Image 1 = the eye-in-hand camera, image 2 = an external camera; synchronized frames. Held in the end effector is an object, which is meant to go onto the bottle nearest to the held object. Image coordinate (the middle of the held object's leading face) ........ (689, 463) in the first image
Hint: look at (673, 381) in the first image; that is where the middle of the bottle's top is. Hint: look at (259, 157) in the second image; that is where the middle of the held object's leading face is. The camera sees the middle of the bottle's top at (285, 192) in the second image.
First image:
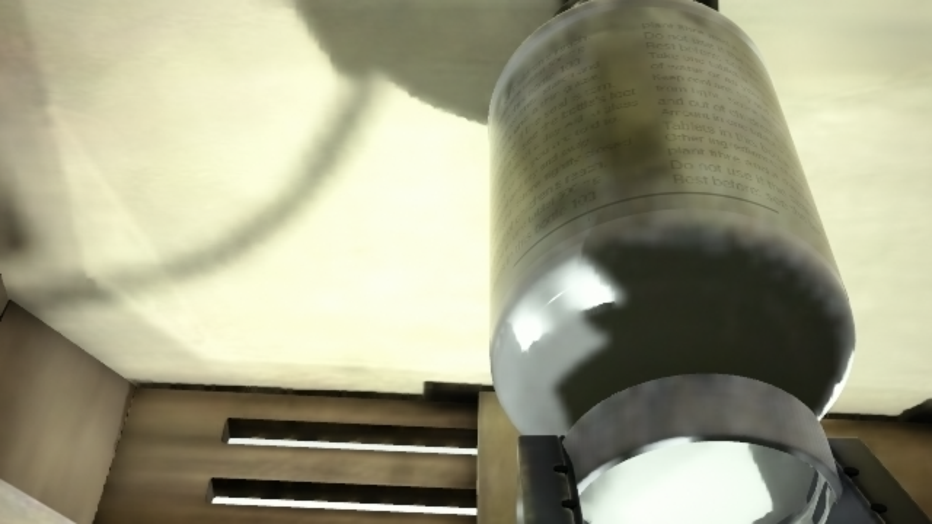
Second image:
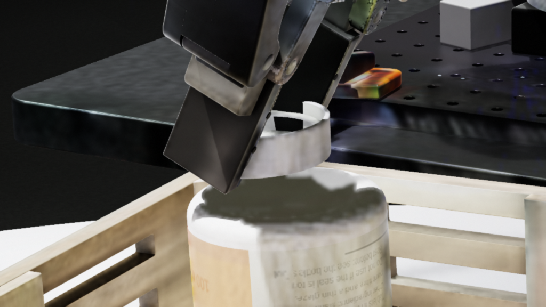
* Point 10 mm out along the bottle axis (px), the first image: (682, 433)
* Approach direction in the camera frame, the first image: [0.02, -0.66, 0.75]
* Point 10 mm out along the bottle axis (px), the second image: (283, 158)
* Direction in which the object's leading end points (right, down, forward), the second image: [0.07, 0.95, 0.29]
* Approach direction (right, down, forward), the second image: [0.06, 0.95, 0.29]
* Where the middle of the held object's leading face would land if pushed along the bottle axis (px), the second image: (261, 192)
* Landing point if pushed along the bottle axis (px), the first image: (680, 410)
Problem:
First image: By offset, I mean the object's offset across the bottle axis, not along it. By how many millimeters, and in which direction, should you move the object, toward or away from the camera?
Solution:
6.7 mm toward the camera
